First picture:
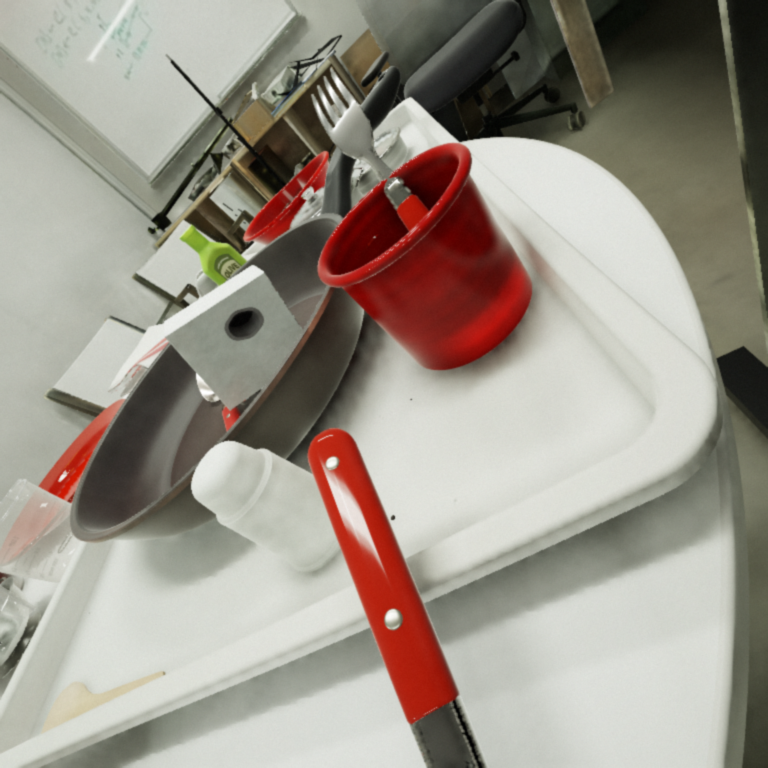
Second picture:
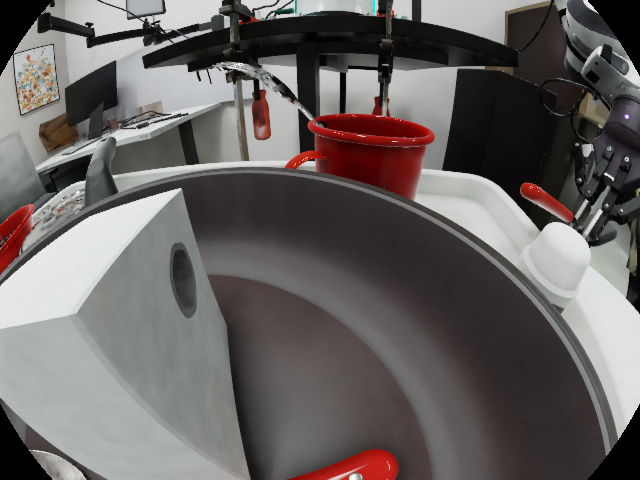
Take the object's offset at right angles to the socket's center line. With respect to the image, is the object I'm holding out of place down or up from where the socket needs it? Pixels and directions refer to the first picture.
up
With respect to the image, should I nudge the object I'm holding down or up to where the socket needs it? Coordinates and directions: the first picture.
down
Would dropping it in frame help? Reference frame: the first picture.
Yes
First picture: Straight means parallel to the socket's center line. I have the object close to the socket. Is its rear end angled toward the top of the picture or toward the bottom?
Bottom
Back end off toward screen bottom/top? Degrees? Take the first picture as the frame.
Toward screen bottom, 22°
